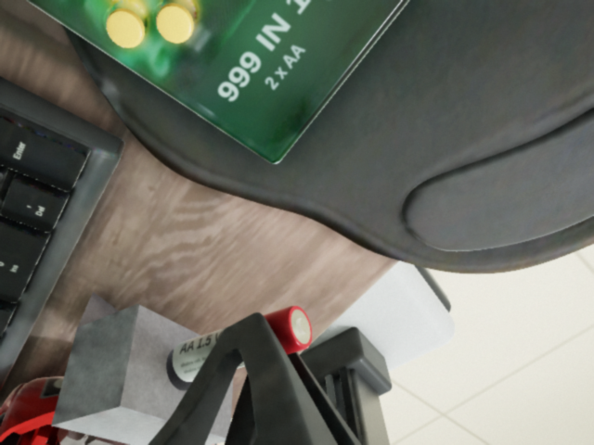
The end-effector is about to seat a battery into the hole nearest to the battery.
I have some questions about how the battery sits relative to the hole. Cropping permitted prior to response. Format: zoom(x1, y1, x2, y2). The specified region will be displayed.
zoom(70, 195, 320, 445)
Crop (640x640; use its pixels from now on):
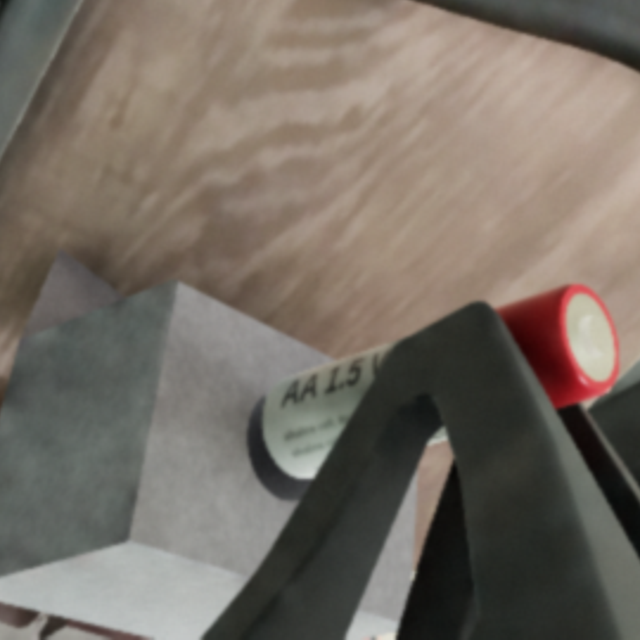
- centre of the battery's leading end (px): x=296, y=427
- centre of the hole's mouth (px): x=287, y=444
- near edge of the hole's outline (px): x=248, y=456
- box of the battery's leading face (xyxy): [259, 377, 331, 479]
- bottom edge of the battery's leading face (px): x=308, y=478
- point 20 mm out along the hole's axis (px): x=394, y=412
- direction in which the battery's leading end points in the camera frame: [-0.83, 0.35, 0.43]
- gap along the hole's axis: 8 mm
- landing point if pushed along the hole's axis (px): x=252, y=441
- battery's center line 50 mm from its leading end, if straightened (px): x=601, y=333

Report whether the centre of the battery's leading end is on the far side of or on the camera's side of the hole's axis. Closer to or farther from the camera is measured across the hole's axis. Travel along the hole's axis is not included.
camera's side

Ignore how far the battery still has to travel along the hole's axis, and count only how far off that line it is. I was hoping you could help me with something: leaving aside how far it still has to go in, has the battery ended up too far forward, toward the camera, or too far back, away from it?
forward
